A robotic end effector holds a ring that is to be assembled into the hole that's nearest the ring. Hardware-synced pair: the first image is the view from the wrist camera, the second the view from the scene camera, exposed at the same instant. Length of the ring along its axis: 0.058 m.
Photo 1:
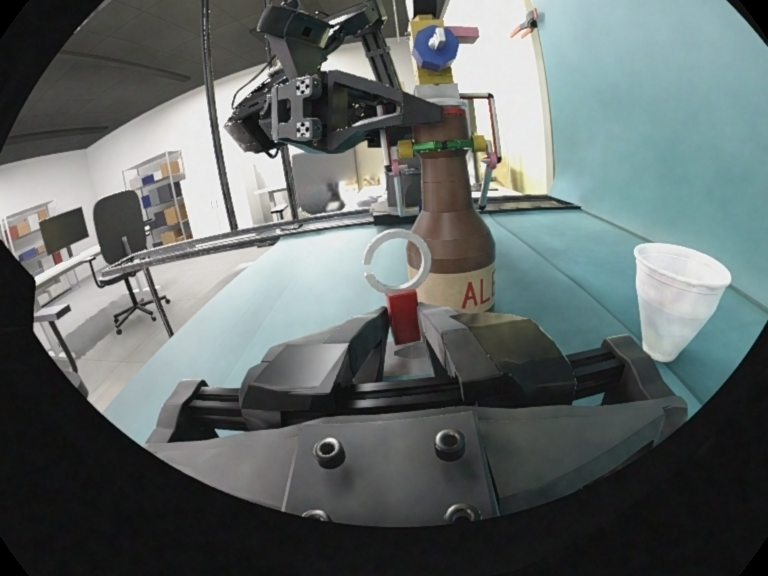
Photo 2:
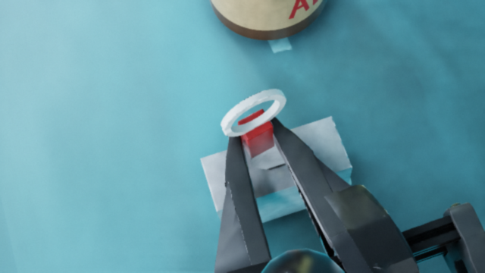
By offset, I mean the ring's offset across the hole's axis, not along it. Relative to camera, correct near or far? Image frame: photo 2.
Near
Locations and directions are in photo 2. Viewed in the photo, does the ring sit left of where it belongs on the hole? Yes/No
Yes
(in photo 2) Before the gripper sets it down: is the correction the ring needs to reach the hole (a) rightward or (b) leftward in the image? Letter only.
a
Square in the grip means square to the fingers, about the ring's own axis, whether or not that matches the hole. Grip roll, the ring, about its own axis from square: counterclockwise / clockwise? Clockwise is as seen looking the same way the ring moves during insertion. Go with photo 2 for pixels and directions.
counterclockwise
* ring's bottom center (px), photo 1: [406, 338]
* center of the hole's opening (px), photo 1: [422, 350]
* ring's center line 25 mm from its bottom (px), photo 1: [401, 296]
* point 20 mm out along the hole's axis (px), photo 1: [420, 316]
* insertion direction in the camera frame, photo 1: [0.12, 0.91, 0.40]
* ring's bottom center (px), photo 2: [258, 143]
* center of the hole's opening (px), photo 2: [278, 155]
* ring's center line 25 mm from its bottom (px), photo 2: [255, 126]
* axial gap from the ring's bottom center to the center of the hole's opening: 0.28 cm
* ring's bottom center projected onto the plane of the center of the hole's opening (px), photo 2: [258, 145]
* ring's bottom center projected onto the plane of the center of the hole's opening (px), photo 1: [406, 343]
